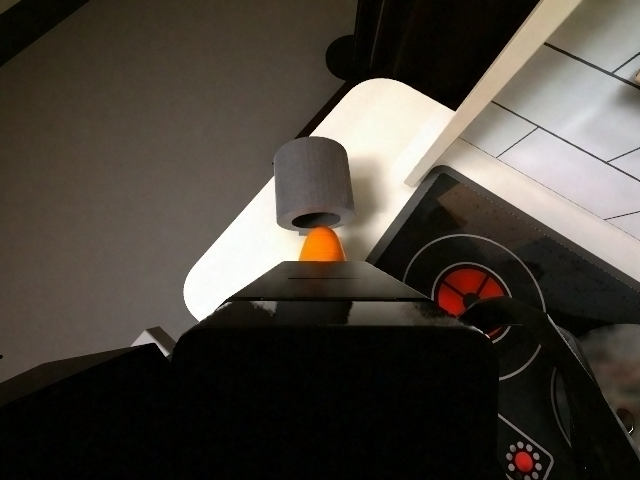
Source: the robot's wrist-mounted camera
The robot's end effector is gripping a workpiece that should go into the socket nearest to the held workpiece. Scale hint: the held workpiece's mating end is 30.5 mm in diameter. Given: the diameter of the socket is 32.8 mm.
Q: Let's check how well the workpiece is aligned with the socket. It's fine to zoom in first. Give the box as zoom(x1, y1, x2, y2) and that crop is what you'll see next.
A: zoom(270, 170, 380, 280)
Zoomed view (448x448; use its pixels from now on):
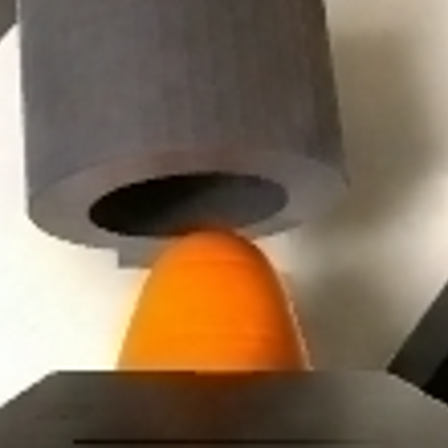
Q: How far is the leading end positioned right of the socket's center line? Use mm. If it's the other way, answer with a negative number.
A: 4
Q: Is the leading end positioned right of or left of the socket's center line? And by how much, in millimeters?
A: 4 mm right
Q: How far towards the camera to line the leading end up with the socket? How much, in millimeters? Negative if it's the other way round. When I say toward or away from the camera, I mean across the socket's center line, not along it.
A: -2
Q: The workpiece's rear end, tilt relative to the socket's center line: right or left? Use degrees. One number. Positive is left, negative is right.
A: 6
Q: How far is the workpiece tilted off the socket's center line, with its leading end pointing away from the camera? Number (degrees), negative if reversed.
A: 0
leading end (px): [214, 233]
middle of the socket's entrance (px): [189, 209]
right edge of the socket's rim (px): [290, 199]
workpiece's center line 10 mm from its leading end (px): [213, 294]
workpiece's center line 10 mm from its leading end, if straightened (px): [220, 294]
